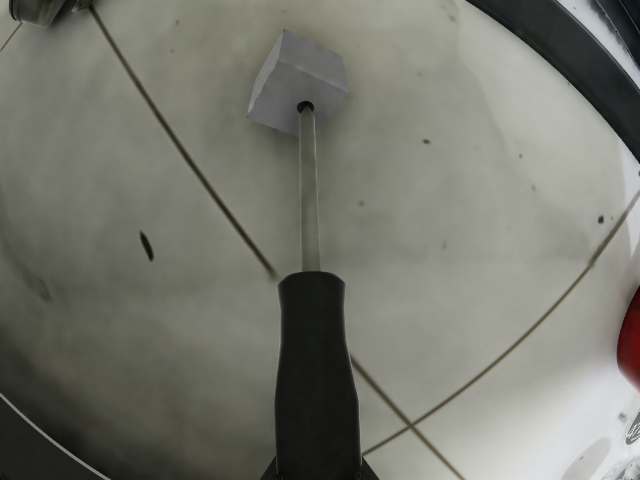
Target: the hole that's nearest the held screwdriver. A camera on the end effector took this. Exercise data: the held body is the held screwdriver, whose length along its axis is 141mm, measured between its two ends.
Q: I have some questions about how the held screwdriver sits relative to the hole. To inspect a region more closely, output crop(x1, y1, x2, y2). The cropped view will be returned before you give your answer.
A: crop(260, 80, 360, 180)
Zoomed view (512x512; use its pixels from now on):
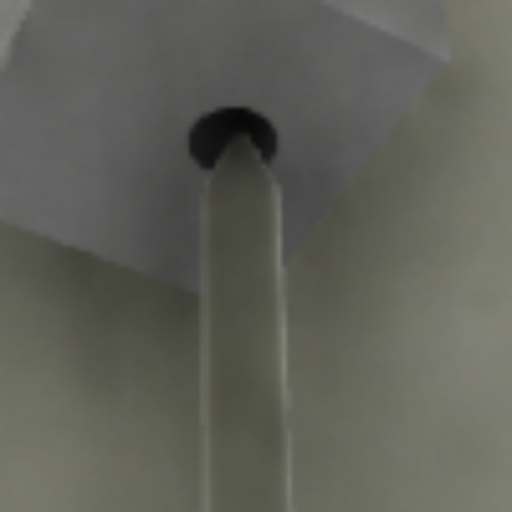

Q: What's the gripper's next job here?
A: Swing the held screwdriver's rear end 4° toward the viewer, pivoting on its leading end. Shift the held screwdriver 1.9 mm away from the viewer. Then push it straight in.

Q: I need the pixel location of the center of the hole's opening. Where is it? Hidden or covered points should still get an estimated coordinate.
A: (233, 142)

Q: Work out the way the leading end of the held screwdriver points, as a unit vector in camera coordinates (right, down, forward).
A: [-0.04, -0.91, 0.41]

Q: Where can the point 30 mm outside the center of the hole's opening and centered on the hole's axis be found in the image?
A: (226, 462)

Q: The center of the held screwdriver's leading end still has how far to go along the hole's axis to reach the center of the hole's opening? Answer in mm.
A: 1.8 mm

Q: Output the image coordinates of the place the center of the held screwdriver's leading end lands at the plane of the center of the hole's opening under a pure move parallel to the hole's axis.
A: (239, 122)

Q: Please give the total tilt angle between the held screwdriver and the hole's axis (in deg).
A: 4
